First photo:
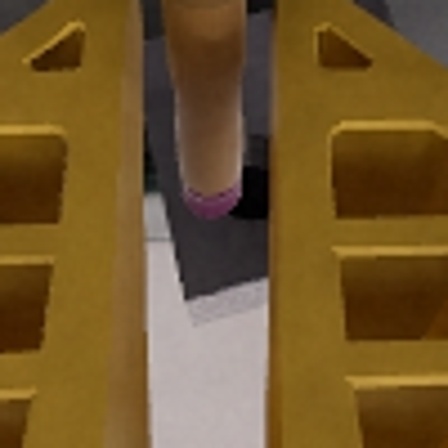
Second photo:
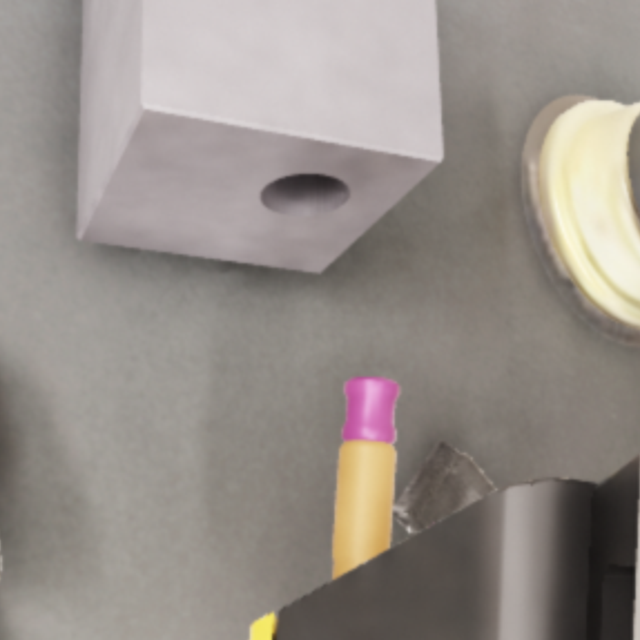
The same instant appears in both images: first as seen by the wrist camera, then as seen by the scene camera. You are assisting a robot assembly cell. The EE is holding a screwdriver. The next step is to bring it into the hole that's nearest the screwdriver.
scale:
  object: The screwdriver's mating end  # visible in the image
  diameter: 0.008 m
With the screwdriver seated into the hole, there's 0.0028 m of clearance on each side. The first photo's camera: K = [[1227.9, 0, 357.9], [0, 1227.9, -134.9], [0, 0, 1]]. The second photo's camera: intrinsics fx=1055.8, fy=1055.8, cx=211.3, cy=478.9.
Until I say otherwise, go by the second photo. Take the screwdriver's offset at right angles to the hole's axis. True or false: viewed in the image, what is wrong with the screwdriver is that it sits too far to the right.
True

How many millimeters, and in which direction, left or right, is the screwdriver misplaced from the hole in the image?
9.1 mm, right

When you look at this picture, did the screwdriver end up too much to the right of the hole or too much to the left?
right

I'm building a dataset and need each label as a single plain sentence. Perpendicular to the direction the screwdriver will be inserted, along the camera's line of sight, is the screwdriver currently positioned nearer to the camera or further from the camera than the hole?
It is positioned nearer to the camera.

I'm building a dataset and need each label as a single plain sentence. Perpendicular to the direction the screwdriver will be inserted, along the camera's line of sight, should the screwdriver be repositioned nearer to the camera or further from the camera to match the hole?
It should be repositioned further from the camera.

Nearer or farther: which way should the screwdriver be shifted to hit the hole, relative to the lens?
Farther

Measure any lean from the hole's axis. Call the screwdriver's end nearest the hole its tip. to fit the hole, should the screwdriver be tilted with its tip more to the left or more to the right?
left

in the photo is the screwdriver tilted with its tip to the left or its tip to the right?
right

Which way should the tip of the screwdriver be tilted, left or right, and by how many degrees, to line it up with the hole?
Left, 5 degrees

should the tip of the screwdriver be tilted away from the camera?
yes

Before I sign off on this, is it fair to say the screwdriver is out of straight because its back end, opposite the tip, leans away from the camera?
Yes
